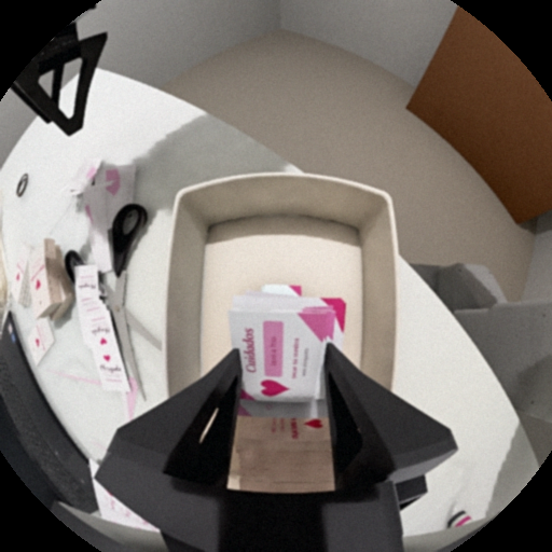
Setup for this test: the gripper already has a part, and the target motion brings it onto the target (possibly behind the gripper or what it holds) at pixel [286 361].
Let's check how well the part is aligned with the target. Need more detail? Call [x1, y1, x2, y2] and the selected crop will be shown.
[180, 210, 420, 450]
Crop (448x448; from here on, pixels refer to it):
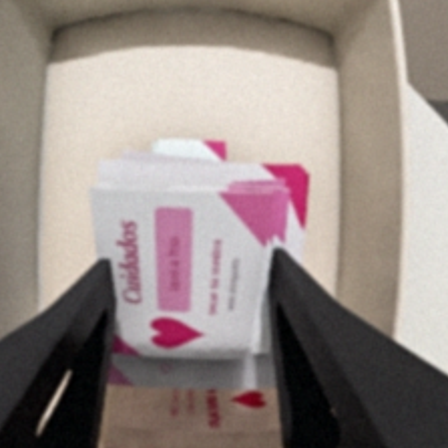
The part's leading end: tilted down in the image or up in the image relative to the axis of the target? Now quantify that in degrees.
Up, 30°
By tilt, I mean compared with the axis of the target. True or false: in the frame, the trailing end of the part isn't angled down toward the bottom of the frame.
False
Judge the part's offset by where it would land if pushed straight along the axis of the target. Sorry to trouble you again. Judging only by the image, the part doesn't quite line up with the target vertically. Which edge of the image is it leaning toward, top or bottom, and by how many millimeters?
Top, 5.7 mm
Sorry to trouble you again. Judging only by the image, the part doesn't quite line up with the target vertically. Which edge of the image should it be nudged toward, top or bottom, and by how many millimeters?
Bottom, 5.7 mm
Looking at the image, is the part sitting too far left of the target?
No
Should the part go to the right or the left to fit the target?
It should go to the left.
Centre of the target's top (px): (197, 283)
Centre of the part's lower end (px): (202, 281)
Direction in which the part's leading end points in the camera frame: [0.05, -0.37, 0.93]
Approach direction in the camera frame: [0.03, 0.14, 0.99]
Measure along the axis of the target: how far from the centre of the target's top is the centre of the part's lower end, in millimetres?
Can't tell exactly from nearly end-on: probably 17 to 32 mm. A side view would help.
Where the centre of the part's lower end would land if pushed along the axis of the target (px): (200, 267)
